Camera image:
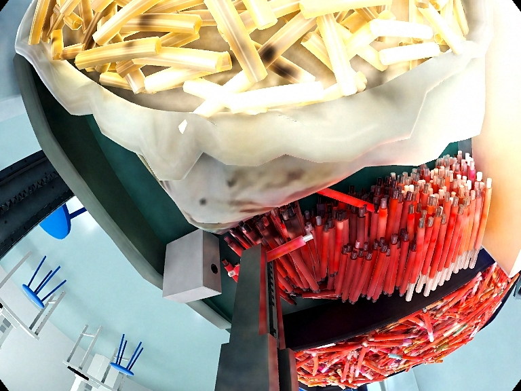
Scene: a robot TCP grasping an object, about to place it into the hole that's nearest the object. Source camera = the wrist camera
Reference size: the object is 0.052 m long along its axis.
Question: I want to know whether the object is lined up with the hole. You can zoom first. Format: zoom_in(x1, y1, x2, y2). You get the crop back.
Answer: zoom_in(170, 240, 270, 340)
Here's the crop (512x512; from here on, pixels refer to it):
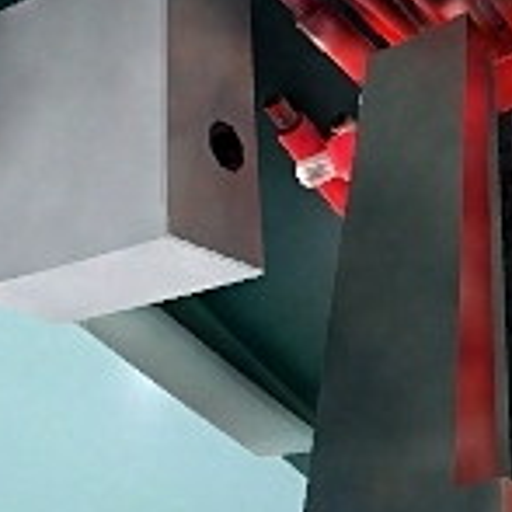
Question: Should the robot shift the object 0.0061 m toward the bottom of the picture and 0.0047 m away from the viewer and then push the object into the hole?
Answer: No. That move goes the wrong way. Swing the object's tail end 4° toward the bottom of the picture and 4° toward the viewer, pivoting on its leading end. Move the object 0.0061 m toward the top of the picture and 0.0047 m away from the viewer. Then guide it straight in.
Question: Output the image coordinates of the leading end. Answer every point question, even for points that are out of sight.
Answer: [301, 176]
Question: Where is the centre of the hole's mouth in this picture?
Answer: [226, 146]
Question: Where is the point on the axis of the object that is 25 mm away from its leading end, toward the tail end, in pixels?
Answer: [496, 89]
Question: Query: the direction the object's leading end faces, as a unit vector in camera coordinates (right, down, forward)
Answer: [-0.86, 0.48, 0.19]
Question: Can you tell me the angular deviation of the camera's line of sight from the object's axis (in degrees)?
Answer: 63°
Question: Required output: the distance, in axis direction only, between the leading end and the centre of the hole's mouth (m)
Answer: 0.0113 m
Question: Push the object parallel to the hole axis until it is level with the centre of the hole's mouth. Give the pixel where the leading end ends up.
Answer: [222, 201]
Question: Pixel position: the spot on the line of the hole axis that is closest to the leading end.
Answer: [302, 119]
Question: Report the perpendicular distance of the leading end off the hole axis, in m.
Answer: 0.0077 m
